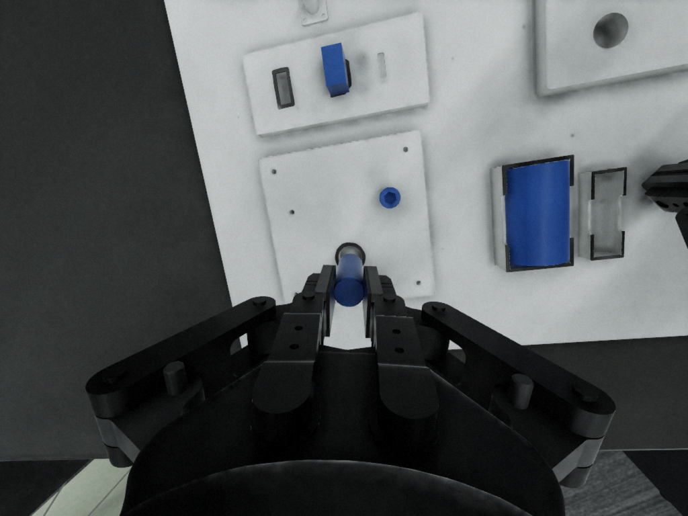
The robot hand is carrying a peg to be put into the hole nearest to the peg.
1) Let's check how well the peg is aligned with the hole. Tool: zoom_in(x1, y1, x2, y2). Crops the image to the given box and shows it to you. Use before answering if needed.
zoom_in(300, 220, 400, 320)
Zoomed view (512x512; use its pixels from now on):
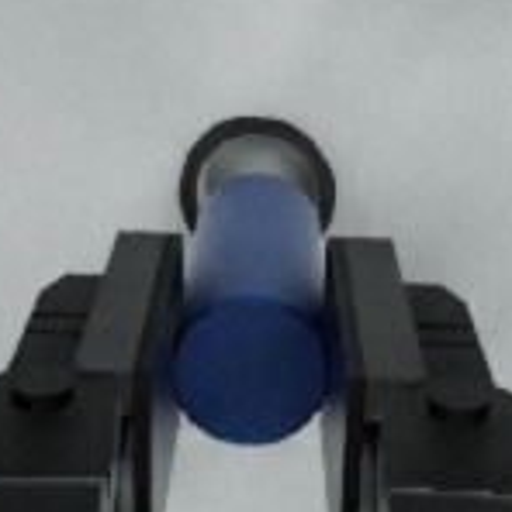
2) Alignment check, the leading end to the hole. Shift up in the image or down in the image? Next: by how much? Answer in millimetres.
up, 2.4 mm
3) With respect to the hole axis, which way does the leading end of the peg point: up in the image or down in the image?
up
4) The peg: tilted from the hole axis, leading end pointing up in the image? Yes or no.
yes
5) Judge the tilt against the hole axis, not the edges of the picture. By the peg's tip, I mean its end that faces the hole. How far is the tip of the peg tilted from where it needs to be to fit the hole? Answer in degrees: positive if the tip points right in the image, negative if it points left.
-6°
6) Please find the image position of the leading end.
(258, 232)
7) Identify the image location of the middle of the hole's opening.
(257, 194)
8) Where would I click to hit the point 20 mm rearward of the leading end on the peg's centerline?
(255, 278)
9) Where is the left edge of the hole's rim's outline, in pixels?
(195, 192)
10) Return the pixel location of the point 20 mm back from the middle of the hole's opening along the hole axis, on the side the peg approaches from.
(238, 226)
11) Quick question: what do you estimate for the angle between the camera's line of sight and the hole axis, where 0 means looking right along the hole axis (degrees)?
13 degrees
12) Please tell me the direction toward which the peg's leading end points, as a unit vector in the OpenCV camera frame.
[0.04, -0.25, 0.97]
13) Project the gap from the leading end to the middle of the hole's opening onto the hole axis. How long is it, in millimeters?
Unclear when looking along the axis: about 8 to 30 mm. A side view would help.
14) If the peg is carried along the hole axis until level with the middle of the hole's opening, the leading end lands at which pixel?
(268, 211)
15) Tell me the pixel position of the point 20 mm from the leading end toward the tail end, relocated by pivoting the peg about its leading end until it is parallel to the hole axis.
(238, 270)
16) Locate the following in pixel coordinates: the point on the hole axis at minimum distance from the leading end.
(246, 213)
